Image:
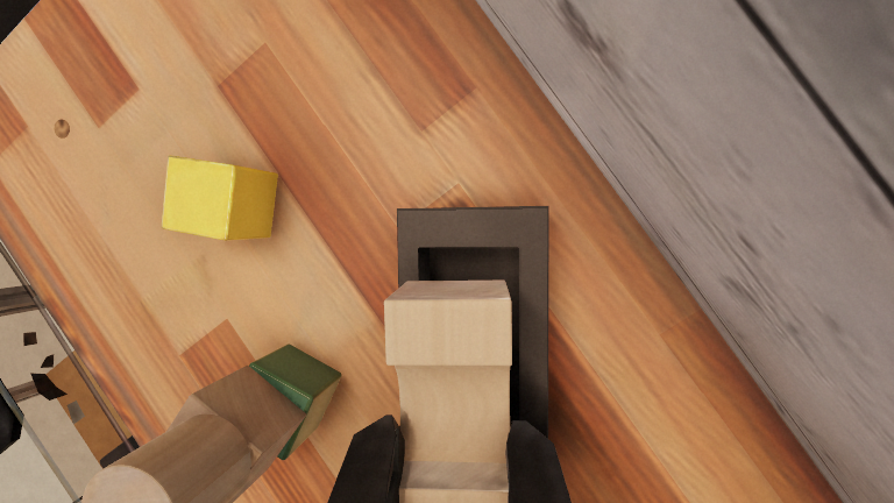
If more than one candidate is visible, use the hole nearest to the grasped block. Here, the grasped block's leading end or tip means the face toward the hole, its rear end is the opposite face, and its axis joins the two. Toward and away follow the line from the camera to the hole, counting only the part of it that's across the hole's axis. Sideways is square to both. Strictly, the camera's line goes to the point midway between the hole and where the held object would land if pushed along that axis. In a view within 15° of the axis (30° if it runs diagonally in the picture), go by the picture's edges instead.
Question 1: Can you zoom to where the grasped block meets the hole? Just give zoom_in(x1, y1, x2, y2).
zoom_in(200, 43, 660, 503)
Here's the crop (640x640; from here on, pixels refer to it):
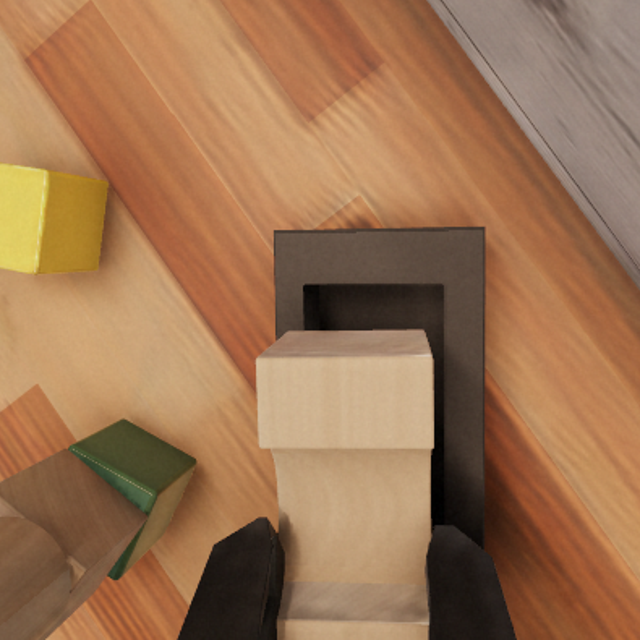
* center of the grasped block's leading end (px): (358, 470)
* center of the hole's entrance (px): (373, 420)
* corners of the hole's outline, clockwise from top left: (303, 284), (444, 283), (444, 558), (307, 548)
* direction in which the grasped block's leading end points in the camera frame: [0.09, -0.08, 0.99]
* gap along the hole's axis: 14 mm
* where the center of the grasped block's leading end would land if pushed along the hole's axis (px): (367, 449)
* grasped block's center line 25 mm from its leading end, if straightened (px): (336, 521)

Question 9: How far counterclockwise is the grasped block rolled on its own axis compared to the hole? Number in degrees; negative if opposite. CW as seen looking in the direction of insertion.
+1

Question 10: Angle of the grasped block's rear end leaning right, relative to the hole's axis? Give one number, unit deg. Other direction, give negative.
+5

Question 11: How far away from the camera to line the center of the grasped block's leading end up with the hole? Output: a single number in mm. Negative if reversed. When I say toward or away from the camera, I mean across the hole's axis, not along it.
-7
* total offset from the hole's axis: 7 mm
